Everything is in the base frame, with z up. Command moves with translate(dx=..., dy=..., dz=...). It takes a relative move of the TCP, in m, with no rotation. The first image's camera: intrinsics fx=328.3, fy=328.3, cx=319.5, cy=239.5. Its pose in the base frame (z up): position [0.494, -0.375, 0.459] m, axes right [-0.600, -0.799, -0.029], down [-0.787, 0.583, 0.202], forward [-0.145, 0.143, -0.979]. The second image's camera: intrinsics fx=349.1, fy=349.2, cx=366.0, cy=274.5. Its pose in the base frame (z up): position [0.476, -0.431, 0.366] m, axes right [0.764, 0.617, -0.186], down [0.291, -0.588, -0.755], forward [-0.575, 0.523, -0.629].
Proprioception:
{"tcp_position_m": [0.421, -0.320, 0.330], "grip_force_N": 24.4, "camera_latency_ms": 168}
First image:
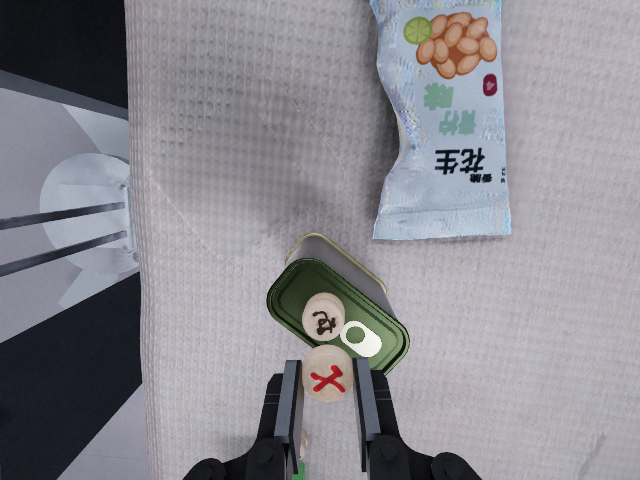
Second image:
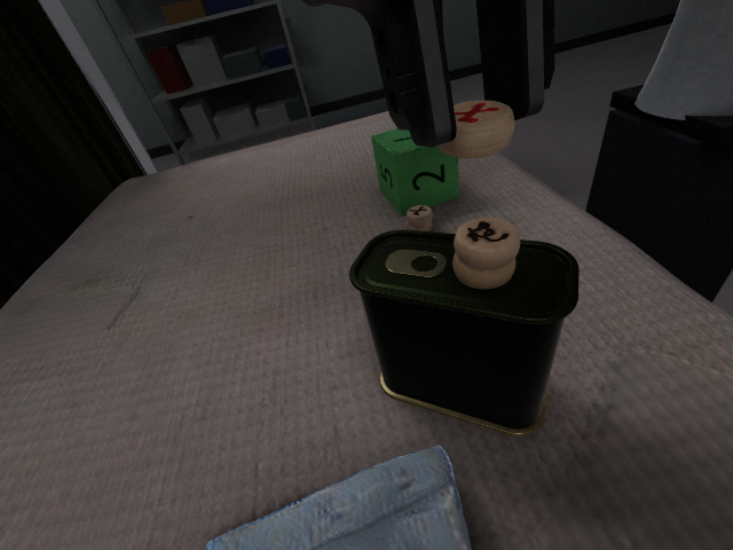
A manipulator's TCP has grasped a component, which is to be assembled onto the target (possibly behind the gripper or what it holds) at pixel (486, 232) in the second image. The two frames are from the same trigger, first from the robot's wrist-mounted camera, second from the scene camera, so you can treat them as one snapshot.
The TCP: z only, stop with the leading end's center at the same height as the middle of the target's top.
translate(dx=0.000, dy=0.000, dz=-0.034)

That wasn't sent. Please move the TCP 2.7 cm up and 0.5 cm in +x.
translate(dx=0.005, dy=0.000, dz=0.027)
